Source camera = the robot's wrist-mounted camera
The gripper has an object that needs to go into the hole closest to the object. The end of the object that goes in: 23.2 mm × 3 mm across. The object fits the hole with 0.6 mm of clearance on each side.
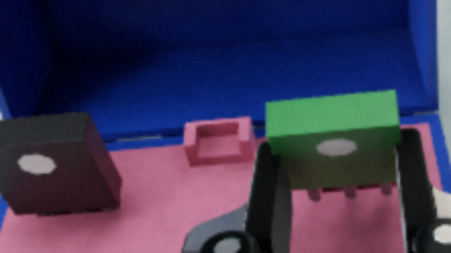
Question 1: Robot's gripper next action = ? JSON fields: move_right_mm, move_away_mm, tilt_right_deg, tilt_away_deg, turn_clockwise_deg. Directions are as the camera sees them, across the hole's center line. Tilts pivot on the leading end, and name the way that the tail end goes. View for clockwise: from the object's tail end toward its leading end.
{"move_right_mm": 3.7, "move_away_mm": 5.4, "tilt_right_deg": 3, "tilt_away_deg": 16, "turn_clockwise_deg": -2}
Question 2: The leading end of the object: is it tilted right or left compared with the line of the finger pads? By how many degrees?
right, 1°
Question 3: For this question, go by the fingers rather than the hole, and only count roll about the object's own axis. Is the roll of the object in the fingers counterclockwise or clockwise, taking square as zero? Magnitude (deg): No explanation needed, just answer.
counterclockwise, 1°
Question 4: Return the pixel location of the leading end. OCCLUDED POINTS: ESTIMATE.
[351, 197]
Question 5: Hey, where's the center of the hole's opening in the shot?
[363, 183]
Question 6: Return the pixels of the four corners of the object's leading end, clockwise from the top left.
[313, 197], [389, 190], [390, 197], [314, 203]
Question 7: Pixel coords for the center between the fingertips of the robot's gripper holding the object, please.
[341, 164]
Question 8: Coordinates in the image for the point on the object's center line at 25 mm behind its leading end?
[343, 162]
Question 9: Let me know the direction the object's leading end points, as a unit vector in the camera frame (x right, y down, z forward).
[0.15, 0.56, 0.82]
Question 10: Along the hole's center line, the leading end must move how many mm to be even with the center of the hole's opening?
1.4 mm
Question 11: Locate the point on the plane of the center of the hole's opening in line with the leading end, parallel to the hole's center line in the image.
[352, 200]
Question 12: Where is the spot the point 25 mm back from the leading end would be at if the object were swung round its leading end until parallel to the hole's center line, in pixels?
[346, 139]
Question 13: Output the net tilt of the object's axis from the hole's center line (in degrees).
16°
